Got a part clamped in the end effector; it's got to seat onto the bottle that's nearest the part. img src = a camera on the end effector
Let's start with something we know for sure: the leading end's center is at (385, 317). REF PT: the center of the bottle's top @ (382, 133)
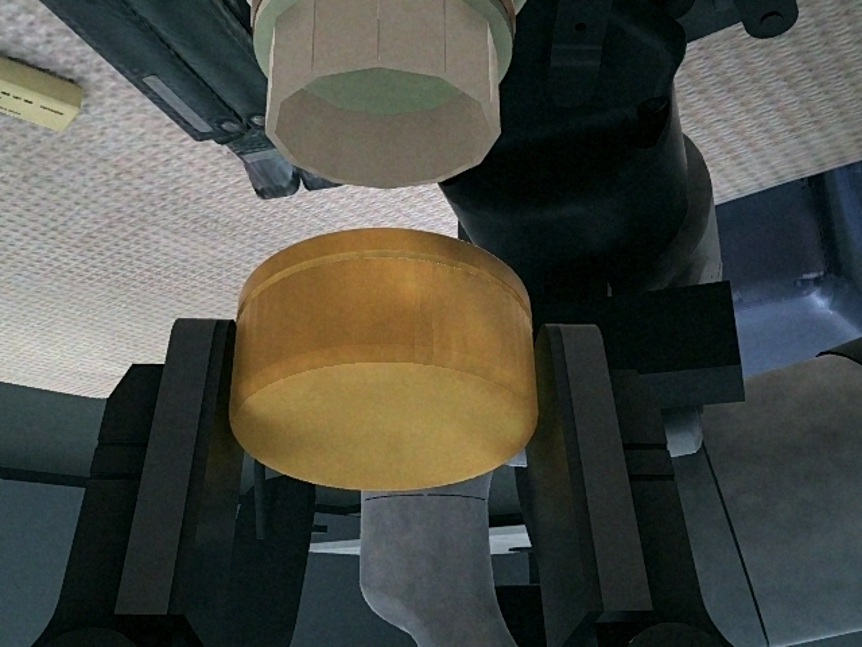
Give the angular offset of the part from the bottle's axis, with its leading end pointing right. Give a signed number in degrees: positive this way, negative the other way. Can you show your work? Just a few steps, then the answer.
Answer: Leading end at (385, 317)
10 mm back along its center line: (385, 381)
If it were straight, that would be at (385, 387)
The difference has a component of 0.0 px right
At about 7.54 px/mm, that's 0.0 / 7.54 = 0.0 mm
Its back end leans asin(0.0 / 10) = 0° that way
=> 0

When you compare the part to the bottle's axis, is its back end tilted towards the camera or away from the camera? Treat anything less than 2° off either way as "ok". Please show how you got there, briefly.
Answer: If it were straight, the part would be seen about 70° from end-on
It's seen about 57° from end-on
Its back end leans 70 - 57 = 13° towards the camera, so its leading end points away from the camera
=> towards

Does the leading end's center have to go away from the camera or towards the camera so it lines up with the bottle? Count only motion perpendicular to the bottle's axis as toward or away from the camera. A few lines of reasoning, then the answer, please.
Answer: Leading end at (385, 317), bottle at (382, 133)
Gap along the axis ≈ 27.2 mm
Pushed straight on, it lands at (387, 145)
Its miss has a component of 12.0 px away from the camera
Scale that way ≈ 3.68 px/mm
Offset = 12.0 / 3.68 = 3.3 mm
=> towards
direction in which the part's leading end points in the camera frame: [-0.02, -0.84, 0.53]
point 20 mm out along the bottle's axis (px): (381, 260)
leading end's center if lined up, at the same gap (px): (380, 309)
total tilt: 13°
